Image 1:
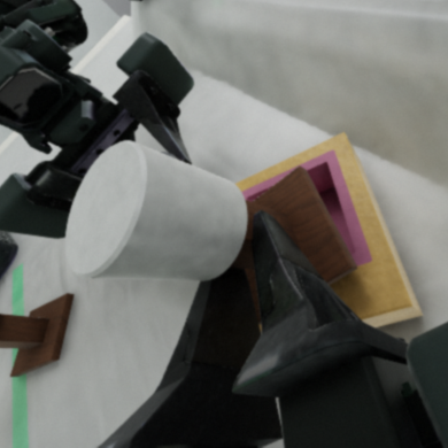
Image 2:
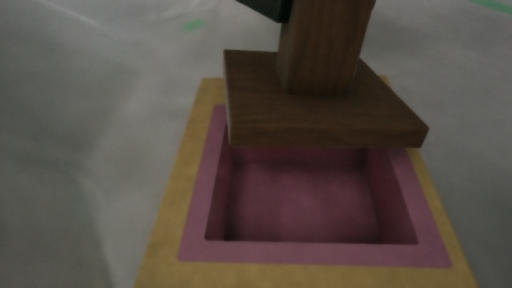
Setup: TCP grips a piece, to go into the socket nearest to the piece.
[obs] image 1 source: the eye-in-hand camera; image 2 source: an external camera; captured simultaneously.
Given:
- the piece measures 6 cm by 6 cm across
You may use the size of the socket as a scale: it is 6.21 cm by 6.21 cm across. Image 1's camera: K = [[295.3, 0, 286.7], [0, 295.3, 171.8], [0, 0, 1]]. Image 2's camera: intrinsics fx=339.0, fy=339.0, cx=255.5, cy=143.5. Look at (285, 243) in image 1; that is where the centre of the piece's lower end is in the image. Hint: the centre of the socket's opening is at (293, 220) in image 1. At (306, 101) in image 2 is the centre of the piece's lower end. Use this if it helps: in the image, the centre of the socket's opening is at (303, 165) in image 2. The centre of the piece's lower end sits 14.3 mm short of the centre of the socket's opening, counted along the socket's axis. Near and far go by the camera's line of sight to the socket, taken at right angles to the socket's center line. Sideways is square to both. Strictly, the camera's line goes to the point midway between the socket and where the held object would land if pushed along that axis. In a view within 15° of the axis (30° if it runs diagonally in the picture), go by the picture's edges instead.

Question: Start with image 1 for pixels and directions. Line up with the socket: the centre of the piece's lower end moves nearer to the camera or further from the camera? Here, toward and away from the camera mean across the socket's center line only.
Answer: further
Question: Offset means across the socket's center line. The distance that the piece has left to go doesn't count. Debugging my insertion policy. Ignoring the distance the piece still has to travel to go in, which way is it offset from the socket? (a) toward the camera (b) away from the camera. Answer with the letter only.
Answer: a
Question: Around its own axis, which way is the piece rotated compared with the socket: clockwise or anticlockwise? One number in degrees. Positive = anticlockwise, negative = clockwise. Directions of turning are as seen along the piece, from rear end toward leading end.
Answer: 9
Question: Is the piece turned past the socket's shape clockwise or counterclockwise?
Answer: counterclockwise
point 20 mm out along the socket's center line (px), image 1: (277, 208)
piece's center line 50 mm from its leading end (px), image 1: (217, 228)
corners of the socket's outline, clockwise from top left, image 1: (247, 197), (327, 161), (355, 252), (255, 286)
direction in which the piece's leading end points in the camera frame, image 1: [0.55, 0.31, 0.78]
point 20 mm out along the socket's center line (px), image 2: (306, 121)
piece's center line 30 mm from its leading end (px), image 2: (322, 18)
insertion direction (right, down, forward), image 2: [0.05, 0.74, 0.67]
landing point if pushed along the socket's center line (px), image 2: (304, 131)
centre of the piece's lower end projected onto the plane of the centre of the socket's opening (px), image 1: (297, 250)
